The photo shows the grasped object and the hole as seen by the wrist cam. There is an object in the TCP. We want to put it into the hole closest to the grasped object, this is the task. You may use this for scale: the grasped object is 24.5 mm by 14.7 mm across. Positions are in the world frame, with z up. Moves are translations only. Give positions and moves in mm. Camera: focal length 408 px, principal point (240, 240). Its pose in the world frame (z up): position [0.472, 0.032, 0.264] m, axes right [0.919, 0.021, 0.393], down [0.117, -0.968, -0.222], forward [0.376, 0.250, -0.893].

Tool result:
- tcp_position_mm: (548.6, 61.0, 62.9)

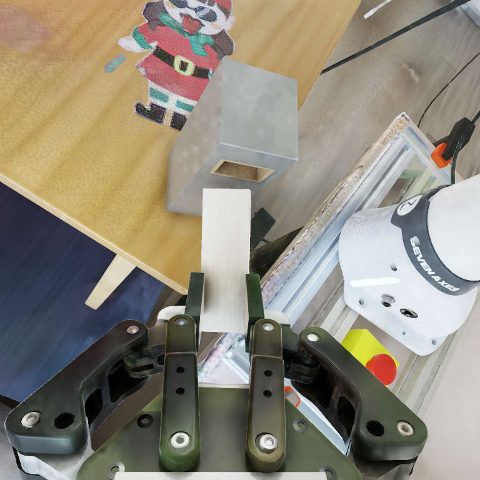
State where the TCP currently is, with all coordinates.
(548.6, 61.0, 62.9)

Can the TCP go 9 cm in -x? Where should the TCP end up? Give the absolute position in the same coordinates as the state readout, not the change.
(458.6, 61.0, 62.9)
